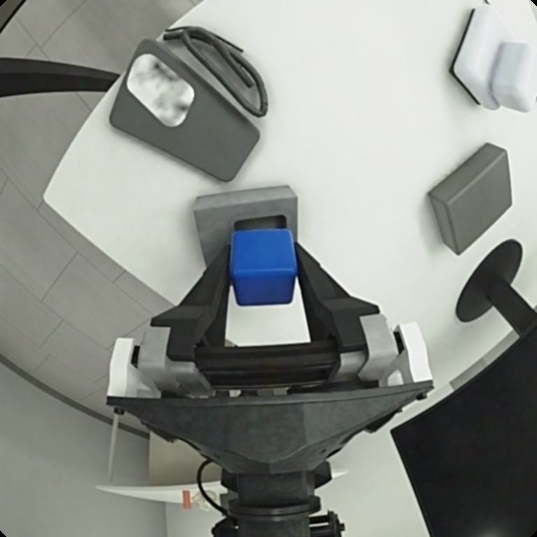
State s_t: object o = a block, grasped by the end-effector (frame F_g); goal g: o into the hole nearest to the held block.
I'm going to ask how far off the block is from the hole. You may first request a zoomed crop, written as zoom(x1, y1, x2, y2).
zoom(180, 180, 320, 320)
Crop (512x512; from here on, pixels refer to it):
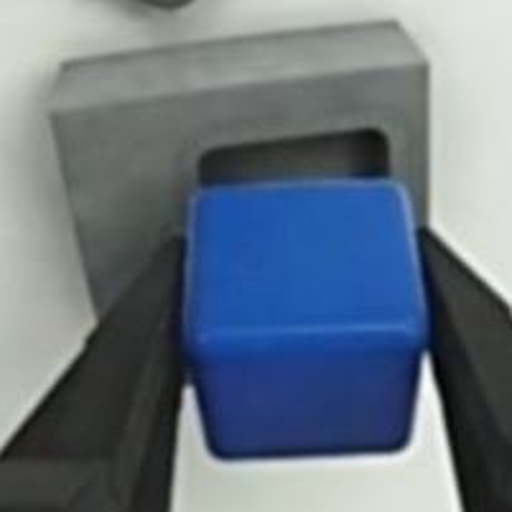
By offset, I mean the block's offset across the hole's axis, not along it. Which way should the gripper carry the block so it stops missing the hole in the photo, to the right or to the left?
It should carry it to the right.
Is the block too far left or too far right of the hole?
left
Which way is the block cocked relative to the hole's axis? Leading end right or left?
right
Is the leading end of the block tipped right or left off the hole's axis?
right
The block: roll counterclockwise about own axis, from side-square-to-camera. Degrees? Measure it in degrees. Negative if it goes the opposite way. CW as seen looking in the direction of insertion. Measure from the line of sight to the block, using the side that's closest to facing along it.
-0.7
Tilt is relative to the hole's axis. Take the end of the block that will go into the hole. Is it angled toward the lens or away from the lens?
Toward the lens
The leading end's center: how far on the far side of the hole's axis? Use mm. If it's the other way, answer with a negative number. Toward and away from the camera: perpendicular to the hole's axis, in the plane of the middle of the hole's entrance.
-4.7
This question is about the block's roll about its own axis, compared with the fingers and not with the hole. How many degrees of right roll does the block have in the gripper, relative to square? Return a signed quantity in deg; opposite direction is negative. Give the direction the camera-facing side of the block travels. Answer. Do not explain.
1.9
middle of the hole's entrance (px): x=299, y=221
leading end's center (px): x=300, y=248
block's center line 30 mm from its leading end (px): x=306, y=367
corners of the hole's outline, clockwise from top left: x=194, y=149, x=389, y=125, x=392, y=285, x=217, y=310
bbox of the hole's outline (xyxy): [194, 125, 392, 310]
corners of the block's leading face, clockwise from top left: x=195, y=182, x=400, y=174, x=390, y=305, x=213, y=312
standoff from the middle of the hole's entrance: 18.1 mm
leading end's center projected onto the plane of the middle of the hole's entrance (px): x=288, y=205
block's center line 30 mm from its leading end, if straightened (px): x=324, y=335
